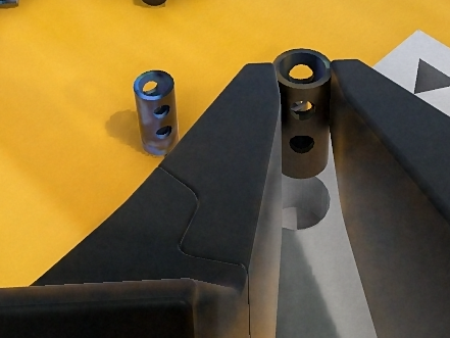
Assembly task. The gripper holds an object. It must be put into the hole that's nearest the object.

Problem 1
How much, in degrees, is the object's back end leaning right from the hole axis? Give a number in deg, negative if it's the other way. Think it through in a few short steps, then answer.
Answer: Leading end at x=300, y=158
10 mm back along its center line: x=301, y=110
If it were straight, that would be at x=301, y=115
The difference has a component of 0.2 px left
At about 6.97 px/mm, that's 0.2 / 6.97 = 0.0 mm
Its back end leans asin(0.0 / 10) = 0° that way
Answer: 0

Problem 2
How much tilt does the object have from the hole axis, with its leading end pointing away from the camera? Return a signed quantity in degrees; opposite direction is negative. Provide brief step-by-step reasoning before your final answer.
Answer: Leading end at x=300, y=158
10 mm back along its center line: x=301, y=110
If it were straight, that would be at x=301, y=115
The difference has a component of 5.2 px away from the camera
At about 5.43 px/mm, that's 5.2 / 5.43 = 1.0 mm
Its back end leans asin(1.0 / 10) = 6° that way, so its leading end points toward the camera
Answer: -6

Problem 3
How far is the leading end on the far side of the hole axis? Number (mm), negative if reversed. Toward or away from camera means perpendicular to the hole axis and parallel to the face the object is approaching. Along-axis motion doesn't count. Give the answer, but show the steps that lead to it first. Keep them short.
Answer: Leading end at x=300, y=158, hole at x=296, y=199
Gap along the axis ≈ 15.0 mm
Pushed straight in, it lands at x=298, y=216
Its miss has a component of 16.9 px toward the camera
Scale that way ≈ 5.32 px/mm
Offset = 16.9 / 5.32 = 3.2 mm
Answer: -3.2
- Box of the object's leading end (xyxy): [272, 138, 328, 180]
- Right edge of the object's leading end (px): x=328, y=159
